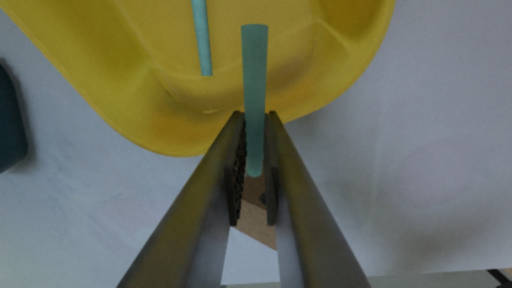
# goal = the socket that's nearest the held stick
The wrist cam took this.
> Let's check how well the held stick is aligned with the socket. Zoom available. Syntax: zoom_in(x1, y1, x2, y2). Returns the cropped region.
zoom_in(200, 100, 330, 230)
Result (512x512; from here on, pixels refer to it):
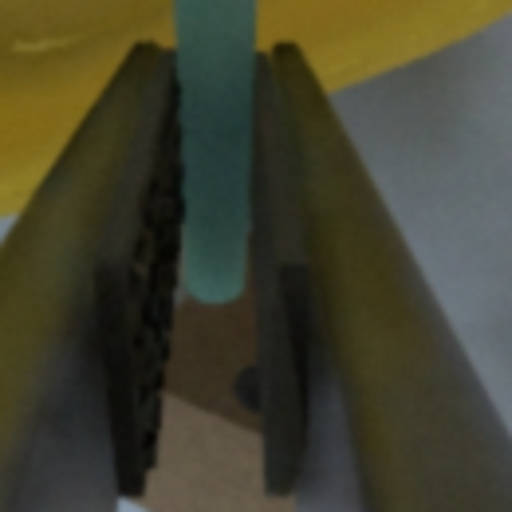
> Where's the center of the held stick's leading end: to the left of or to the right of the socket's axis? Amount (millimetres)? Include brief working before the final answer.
Leading end at [215, 285], socket at [267, 388]
Gap along the axis ≈ 31.6 mm
Pushed straight in, it lands at [213, 426]
Its miss has a component of 52.3 px left
Scale that way ≈ 5.37 px/mm
Offset = 52.3 / 5.37 = 9.7 mm
Final answer: Left, 9.7 mm
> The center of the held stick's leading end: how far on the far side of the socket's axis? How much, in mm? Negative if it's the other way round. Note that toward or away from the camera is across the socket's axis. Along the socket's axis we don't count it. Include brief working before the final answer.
Leading end at [215, 285], socket at [267, 388]
Gap along the axis ≈ 31.6 mm
Pushed straight in, it lands at [213, 426]
Its miss has a component of 42.0 px to the near side
Scale that way ≈ 4.24 px/mm
Offset = 42.0 / 4.24 = 9.9 mm
Final answer: -9.9
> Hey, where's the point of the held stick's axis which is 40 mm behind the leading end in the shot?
[215, 34]
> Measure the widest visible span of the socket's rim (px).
56 px
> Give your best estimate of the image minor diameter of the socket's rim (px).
42 px
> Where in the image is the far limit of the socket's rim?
[267, 367]
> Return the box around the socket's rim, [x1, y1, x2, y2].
[240, 367, 295, 410]
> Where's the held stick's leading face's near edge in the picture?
[213, 305]
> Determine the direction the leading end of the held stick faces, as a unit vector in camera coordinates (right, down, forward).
[0.00, 0.87, 0.49]
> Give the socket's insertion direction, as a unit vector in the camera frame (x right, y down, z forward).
[-0.01, 0.89, 0.46]
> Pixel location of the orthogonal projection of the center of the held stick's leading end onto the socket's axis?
[276, 252]
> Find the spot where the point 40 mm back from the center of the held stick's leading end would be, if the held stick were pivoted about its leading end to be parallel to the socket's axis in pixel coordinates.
[219, 31]
